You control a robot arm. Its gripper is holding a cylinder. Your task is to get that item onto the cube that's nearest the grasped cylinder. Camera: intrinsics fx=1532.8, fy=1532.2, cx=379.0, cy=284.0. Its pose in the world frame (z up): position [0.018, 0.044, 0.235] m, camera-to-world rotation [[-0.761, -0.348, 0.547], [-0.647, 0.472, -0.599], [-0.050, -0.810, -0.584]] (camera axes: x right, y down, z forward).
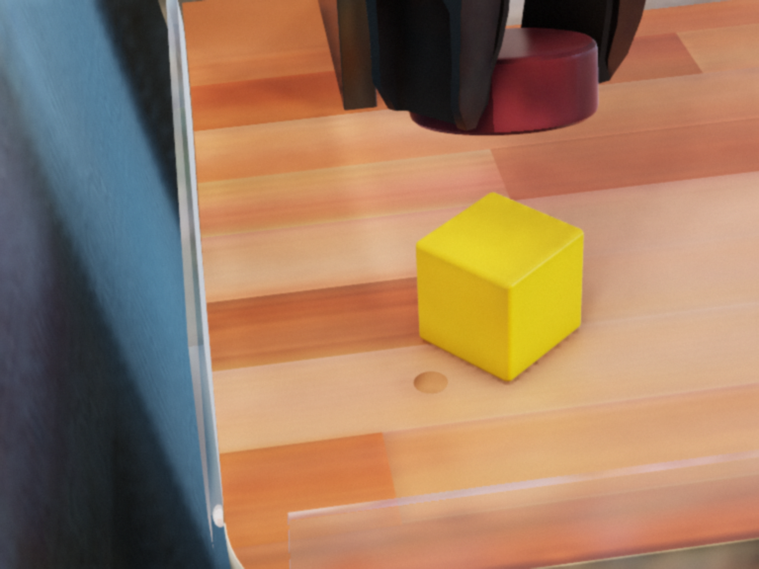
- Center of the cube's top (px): [499, 235]
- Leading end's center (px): [503, 116]
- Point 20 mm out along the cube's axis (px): [499, 163]
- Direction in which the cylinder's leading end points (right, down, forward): [0.06, 0.95, 0.31]
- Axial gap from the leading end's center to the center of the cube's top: 33.5 mm
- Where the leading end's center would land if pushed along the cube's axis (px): [504, 239]

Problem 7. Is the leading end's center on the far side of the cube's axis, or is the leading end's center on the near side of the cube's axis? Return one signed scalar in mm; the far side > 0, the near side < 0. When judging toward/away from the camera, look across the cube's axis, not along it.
-1.8

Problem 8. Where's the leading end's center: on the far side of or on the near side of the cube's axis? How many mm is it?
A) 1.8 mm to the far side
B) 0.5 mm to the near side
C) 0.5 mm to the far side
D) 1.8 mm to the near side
D

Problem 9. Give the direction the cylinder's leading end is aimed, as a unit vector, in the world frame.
[-0.20, 0.22, -0.95]

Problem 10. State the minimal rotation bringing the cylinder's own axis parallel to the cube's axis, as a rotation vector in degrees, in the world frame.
[-13, -12, 0]

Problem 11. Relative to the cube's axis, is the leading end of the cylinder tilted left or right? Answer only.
Right

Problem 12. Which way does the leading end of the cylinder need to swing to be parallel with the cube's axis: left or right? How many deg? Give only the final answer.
2° left

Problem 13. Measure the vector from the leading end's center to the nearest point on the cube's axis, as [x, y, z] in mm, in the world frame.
[1.9, -0.8, 0.0]

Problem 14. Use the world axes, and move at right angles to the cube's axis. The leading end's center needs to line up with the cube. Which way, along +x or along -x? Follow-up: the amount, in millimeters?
1.9 mm +x

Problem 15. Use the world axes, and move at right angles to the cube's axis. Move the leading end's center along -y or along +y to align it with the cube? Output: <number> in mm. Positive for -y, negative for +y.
0.8

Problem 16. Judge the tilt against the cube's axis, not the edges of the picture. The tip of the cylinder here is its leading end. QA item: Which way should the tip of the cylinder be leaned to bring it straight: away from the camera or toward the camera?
The tip should be leaned 17° away from the camera.

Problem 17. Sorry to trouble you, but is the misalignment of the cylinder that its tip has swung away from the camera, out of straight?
No
